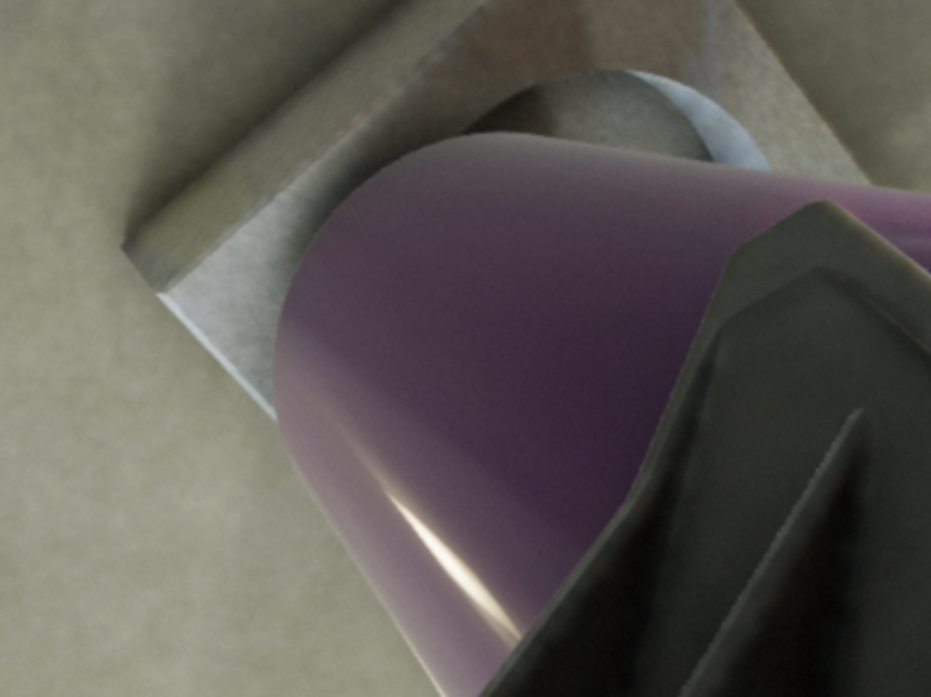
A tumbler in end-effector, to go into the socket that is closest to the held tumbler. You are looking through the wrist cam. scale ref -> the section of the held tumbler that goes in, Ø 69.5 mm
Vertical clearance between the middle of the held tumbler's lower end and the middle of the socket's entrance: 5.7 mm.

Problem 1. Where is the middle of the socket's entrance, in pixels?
(601, 288)
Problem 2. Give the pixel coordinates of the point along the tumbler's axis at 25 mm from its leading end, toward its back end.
(545, 384)
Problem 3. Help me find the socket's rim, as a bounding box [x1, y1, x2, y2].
[387, 69, 793, 506]
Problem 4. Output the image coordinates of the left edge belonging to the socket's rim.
(386, 311)
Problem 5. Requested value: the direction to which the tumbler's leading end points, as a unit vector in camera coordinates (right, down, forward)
[-0.45, -0.02, 0.89]
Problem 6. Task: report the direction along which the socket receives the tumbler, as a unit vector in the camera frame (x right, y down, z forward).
[-0.44, -0.04, 0.90]
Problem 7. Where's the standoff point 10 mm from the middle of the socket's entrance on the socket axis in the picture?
(625, 301)
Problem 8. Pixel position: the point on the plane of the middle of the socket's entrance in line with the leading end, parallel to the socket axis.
(474, 338)
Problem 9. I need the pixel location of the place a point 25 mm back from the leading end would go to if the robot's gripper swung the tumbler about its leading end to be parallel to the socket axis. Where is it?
(542, 388)
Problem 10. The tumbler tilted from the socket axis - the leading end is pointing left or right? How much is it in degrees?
1 degree left
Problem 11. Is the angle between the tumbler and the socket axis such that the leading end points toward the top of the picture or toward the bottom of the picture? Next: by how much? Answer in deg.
1 degree down
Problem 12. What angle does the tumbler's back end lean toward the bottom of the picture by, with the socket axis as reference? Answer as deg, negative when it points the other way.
-1
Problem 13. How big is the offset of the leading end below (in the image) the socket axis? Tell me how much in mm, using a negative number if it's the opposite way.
+6
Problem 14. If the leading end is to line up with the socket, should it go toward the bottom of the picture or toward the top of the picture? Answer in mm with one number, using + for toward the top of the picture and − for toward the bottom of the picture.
+6
